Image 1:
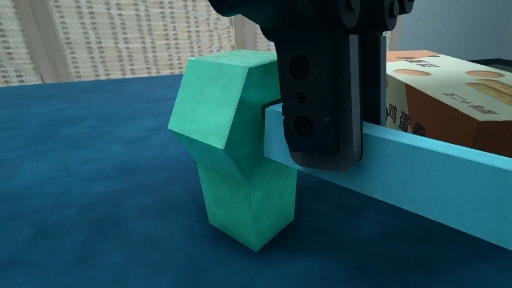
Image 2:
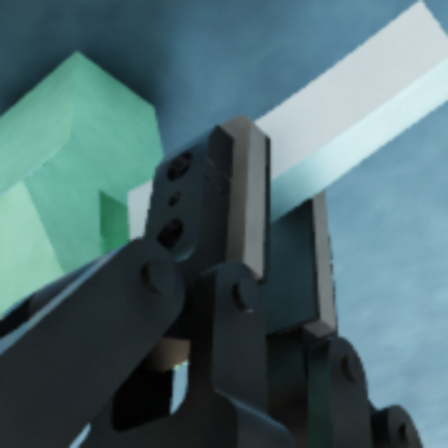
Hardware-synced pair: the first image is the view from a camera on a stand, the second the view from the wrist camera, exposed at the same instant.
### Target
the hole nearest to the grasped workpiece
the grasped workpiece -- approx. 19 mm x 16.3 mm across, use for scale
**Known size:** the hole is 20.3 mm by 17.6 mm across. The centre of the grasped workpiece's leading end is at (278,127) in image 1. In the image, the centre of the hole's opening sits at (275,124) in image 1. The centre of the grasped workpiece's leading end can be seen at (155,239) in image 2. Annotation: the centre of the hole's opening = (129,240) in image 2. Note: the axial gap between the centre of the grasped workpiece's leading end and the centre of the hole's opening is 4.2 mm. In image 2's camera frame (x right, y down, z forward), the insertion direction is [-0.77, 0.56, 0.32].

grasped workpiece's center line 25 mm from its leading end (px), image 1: (336,145)
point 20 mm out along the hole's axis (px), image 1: (318,135)
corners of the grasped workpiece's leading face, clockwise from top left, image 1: (265,107), (292,99), (289,144), (263,155)
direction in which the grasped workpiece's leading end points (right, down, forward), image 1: [-0.74, -0.28, 0.61]
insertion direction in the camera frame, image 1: [-0.75, -0.25, 0.61]
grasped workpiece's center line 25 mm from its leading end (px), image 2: (241,178)
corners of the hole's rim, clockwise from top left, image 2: (98,189), (153,221), (161,292), (101,261)
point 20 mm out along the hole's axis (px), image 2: (196,192)
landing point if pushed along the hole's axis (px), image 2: (141,249)
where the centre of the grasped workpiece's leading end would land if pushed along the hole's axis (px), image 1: (269,124)

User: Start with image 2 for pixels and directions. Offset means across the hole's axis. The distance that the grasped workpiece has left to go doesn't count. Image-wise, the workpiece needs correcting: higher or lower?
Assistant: Higher

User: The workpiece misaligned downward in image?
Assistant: Yes

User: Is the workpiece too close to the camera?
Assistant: No.

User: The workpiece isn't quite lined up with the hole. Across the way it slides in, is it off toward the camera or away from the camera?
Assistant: away

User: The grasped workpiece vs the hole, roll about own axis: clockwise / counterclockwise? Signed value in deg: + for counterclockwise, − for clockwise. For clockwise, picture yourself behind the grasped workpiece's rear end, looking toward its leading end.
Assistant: -4

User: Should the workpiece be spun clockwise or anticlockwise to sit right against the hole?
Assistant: anticlockwise

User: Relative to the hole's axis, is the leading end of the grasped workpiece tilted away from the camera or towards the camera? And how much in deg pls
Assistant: 2 deg towards

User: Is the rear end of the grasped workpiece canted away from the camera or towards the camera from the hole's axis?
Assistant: away

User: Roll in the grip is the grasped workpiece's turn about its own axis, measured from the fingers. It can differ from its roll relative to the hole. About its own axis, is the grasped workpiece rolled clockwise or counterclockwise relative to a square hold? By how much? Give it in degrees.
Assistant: 2 deg counterclockwise
